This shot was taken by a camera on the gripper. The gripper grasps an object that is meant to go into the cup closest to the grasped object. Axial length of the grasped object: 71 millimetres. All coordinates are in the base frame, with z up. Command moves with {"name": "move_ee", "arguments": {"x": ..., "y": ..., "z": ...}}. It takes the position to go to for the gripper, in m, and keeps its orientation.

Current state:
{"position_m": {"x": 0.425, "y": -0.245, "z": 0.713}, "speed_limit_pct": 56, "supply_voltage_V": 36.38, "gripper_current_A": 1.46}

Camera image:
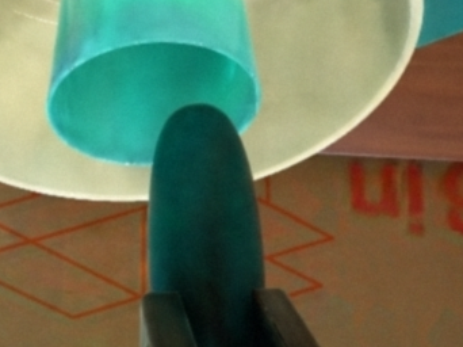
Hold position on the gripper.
{"name": "move_ee", "arguments": {"x": 0.425, "y": -0.245, "z": 0.713}}

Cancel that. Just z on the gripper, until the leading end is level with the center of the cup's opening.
{"name": "move_ee", "arguments": {"x": 0.425, "y": -0.245, "z": 0.712}}
